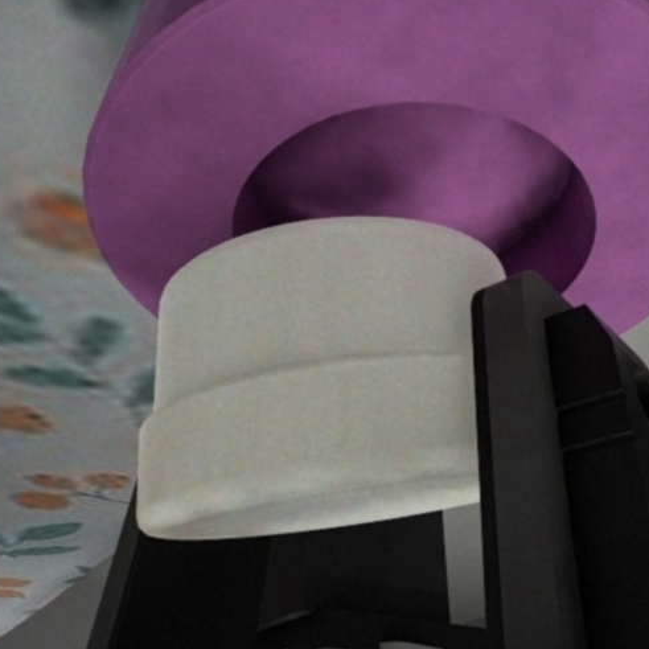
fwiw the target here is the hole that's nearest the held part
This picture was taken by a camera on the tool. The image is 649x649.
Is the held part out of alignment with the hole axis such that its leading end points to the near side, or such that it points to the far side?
near side

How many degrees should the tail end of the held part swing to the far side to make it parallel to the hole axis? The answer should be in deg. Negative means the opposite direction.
-13

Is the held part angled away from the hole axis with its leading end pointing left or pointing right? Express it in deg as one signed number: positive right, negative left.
-6

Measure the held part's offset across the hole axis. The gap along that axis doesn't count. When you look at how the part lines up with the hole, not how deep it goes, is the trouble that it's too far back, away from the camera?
No

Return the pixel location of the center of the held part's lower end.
[339, 296]

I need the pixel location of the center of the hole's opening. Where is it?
[415, 250]

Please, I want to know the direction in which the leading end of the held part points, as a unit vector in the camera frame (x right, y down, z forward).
[-0.14, -0.88, 0.46]

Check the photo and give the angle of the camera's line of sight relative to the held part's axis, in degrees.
68

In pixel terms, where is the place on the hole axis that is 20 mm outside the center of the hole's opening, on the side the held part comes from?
[422, 360]

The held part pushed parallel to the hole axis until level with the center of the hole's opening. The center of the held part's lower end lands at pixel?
[340, 249]

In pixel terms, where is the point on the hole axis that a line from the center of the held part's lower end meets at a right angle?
[418, 297]
